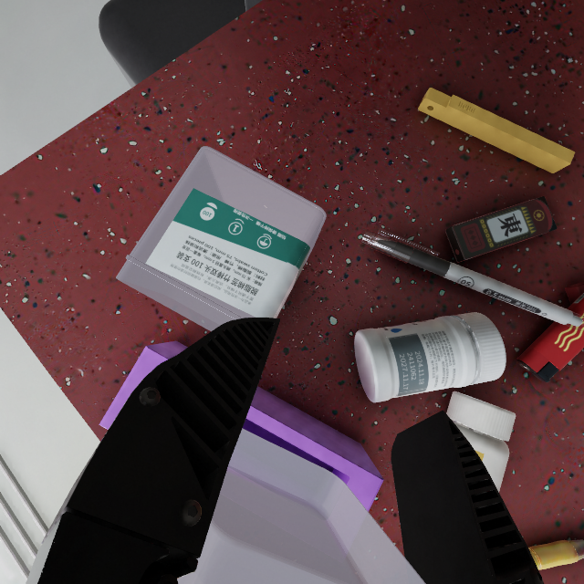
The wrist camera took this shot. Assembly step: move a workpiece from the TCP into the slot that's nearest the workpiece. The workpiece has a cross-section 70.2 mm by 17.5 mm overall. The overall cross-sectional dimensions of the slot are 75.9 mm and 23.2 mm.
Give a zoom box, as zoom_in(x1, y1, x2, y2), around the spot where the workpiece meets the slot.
zoom_in(80, 224, 440, 584)
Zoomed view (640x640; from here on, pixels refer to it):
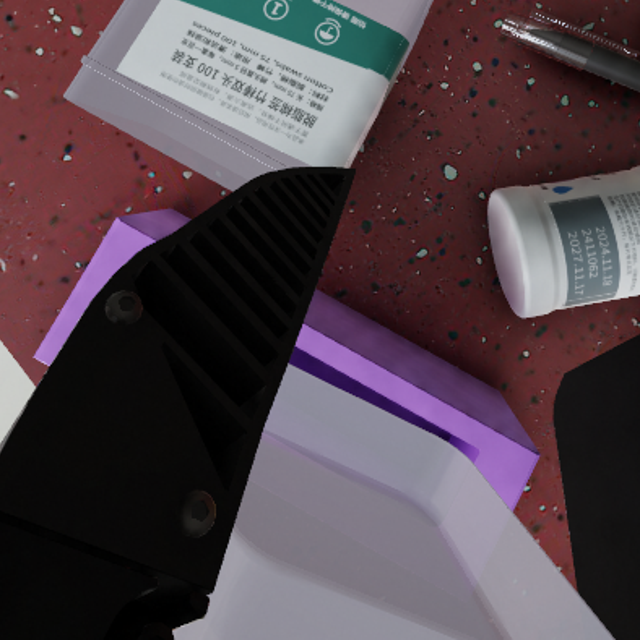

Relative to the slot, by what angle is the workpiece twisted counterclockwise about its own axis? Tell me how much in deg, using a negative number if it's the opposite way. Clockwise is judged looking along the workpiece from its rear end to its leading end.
-1

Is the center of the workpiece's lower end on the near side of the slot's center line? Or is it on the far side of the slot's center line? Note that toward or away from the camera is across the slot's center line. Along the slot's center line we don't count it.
Near side

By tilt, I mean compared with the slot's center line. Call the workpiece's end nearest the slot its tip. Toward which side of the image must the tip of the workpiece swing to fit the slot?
Right

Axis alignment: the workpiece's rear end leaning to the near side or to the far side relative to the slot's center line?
Far side

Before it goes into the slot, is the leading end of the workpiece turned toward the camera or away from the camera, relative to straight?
toward

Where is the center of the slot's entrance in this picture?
[334, 419]

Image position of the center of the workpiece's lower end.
[326, 424]

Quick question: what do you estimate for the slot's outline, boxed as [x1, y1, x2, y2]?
[187, 310, 480, 532]

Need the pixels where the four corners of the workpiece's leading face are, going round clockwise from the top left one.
[227, 333], [450, 442], [417, 508], [187, 404]

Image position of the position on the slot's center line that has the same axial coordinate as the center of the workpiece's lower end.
[331, 450]

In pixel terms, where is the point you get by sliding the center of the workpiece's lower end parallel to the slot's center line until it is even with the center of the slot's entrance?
[330, 397]
